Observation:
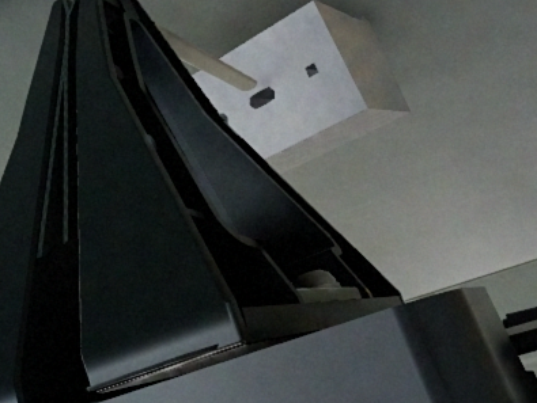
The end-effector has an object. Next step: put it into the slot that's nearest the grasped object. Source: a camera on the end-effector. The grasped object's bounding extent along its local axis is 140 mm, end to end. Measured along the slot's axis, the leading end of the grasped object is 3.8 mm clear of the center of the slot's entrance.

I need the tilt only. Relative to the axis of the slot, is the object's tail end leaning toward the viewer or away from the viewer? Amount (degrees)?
Away, 1°
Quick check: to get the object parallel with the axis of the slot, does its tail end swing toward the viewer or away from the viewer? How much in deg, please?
Toward, 1°
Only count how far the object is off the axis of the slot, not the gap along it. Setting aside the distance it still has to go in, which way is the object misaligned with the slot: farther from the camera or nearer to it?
Farther
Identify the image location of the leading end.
(252, 87)
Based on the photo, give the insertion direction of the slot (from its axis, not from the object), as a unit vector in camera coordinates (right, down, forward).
[0.57, 0.04, 0.82]
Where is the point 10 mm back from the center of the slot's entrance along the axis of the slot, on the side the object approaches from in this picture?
(246, 96)
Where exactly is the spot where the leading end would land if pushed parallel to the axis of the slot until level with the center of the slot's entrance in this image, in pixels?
(258, 88)
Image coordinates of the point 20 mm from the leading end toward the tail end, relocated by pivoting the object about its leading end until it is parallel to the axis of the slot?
(218, 83)
